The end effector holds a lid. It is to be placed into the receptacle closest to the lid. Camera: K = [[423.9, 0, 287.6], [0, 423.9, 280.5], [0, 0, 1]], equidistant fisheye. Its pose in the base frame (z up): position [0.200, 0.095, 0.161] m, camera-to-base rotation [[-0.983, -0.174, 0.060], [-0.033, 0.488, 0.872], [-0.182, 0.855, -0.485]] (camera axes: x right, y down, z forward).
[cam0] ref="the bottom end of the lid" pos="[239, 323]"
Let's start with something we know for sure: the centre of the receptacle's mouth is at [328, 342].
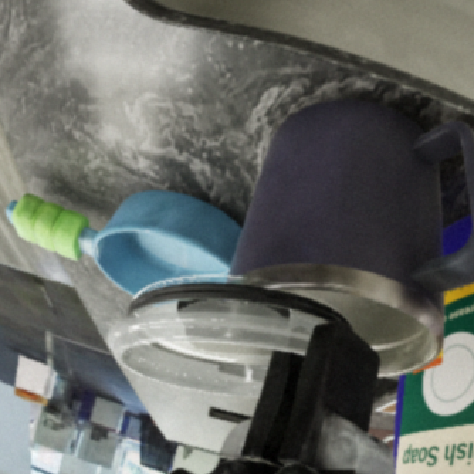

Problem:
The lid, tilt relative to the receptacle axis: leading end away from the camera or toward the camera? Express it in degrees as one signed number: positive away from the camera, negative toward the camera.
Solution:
-4

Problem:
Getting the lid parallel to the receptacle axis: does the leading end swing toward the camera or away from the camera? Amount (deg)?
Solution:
4° away

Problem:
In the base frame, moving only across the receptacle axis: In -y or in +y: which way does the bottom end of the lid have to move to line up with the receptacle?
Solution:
+y

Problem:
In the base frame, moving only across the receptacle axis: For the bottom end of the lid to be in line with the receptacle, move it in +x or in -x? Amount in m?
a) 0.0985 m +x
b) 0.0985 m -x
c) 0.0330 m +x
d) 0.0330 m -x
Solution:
d

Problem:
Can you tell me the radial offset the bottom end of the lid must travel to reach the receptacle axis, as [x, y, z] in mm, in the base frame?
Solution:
[-33.0, 17.8, 0.0]

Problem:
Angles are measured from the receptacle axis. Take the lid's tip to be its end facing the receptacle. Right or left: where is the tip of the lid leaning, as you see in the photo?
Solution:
left

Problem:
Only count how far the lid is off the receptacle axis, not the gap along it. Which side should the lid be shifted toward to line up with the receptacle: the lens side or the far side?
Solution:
the far side

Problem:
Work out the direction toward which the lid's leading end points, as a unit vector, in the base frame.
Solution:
[0.13, -0.07, -0.99]

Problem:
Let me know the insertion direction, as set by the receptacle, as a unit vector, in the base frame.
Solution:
[0.00, 0.00, -1.00]
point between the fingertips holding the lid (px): [329, 344]
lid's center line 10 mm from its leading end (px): [237, 350]
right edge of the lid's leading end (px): [348, 330]
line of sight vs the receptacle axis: 68°
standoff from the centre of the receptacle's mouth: 0.0059 m
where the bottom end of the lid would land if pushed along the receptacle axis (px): [243, 308]
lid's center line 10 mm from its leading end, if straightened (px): [233, 349]
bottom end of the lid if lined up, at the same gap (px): [326, 356]
